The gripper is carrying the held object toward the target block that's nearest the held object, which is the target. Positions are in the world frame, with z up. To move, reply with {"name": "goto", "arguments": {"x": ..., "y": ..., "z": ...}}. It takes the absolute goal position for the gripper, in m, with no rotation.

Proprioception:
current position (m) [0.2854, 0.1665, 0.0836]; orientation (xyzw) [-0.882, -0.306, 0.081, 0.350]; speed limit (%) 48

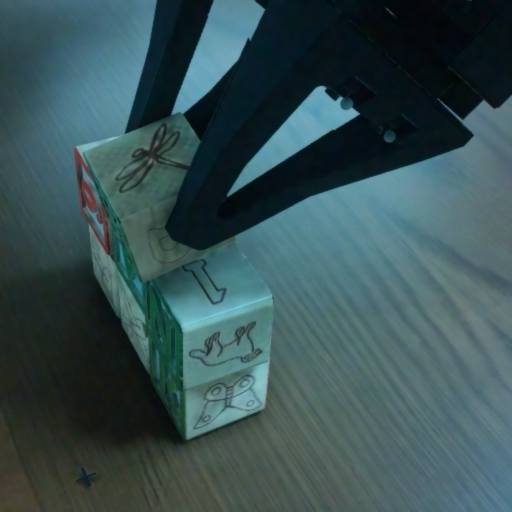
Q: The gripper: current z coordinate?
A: 0.0836 m
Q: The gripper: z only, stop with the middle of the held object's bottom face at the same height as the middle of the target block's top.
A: {"name": "goto", "arguments": {"x": 0.2854, "y": 0.1665, "z": 0.0738}}
